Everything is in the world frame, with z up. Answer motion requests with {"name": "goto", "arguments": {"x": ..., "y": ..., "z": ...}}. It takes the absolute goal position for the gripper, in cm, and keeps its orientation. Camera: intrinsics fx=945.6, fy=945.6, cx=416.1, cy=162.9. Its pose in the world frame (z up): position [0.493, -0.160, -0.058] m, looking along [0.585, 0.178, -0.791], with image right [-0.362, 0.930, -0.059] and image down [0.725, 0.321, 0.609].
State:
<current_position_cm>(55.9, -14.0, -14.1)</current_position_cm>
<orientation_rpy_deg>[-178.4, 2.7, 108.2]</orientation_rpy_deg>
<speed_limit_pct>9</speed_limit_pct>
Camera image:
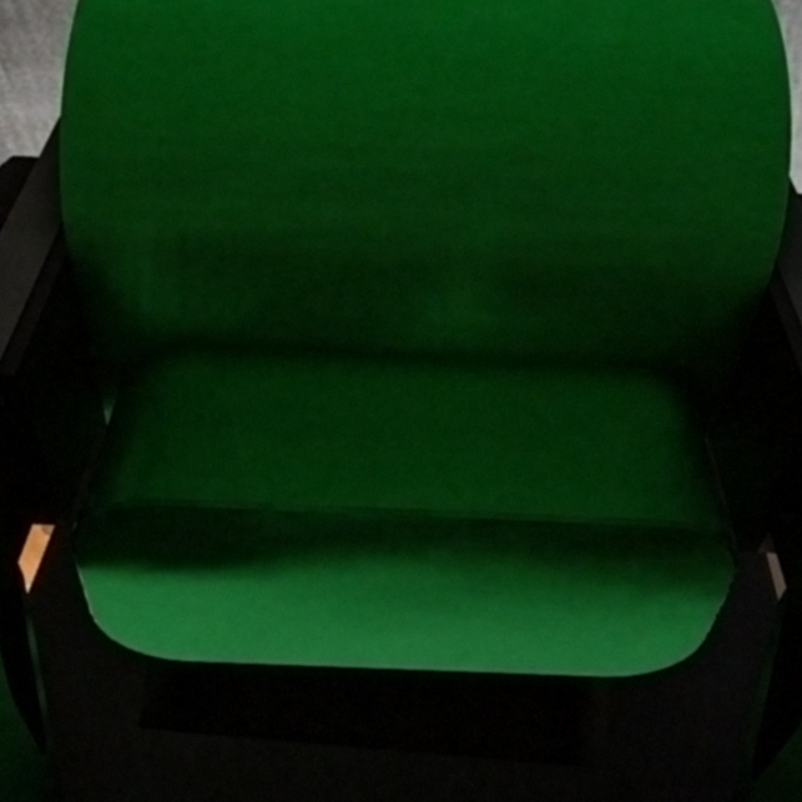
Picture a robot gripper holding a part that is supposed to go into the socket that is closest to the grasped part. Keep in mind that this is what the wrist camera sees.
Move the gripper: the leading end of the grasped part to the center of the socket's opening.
{"name": "goto", "arguments": {"x": 59.0, "y": -13.1, "z": -14.7}}
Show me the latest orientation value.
[-178.4, 2.7, 108.2]
